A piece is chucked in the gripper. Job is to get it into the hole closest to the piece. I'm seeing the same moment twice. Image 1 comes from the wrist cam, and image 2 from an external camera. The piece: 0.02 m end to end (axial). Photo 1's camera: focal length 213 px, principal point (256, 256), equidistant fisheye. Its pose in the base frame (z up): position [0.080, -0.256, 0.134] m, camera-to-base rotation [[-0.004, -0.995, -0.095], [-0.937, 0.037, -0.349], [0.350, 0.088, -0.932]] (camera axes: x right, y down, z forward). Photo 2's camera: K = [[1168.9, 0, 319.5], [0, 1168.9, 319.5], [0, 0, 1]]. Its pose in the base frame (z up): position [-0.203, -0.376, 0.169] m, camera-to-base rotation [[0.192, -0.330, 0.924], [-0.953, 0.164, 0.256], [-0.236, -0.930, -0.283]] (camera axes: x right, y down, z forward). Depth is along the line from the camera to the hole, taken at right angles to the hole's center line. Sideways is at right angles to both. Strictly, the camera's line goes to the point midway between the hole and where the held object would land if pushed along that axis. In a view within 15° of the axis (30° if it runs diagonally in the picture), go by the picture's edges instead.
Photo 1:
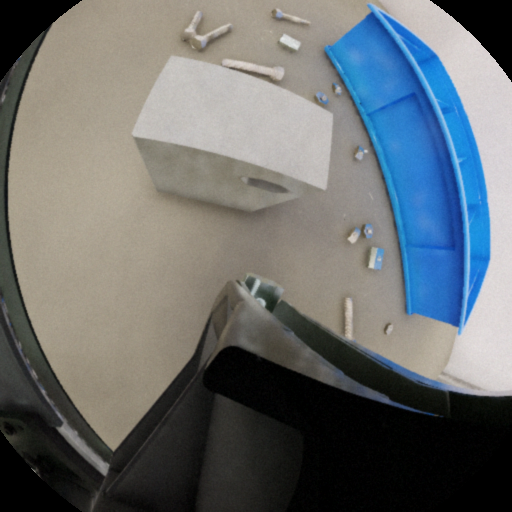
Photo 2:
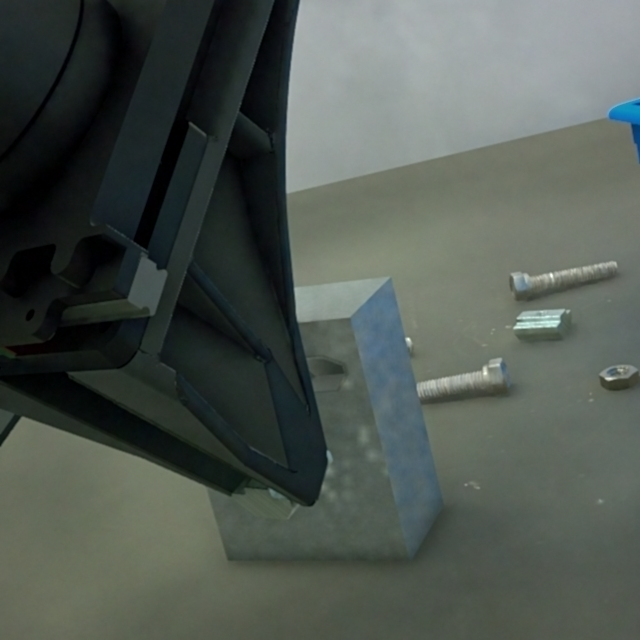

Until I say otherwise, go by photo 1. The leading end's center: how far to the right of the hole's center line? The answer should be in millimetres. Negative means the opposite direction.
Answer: 7
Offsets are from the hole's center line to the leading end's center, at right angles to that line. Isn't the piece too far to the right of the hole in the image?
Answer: Yes
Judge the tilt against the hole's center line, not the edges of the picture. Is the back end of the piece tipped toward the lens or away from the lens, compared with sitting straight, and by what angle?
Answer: Away from the lens, 5°
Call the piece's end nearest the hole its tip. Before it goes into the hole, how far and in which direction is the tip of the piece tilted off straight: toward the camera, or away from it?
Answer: 5° toward the camera
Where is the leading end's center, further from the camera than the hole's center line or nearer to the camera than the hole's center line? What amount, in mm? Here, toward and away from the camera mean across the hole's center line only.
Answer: 11 mm further
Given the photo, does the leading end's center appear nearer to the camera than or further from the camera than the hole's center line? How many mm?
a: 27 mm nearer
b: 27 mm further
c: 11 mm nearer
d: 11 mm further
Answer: d
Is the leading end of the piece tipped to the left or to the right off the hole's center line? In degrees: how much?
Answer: 15 deg right
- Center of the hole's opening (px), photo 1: (265, 185)
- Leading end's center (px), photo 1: (265, 280)
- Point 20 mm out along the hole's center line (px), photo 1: (255, 237)
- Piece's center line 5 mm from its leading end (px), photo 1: (259, 290)
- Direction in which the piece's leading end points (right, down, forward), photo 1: [0.43, -0.90, -0.12]
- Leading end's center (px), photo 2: (303, 455)
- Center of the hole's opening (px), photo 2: (313, 374)
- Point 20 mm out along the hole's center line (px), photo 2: (285, 403)
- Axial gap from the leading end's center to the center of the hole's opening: 36 mm
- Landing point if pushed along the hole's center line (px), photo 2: (353, 397)
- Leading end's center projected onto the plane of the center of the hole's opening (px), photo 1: (280, 196)
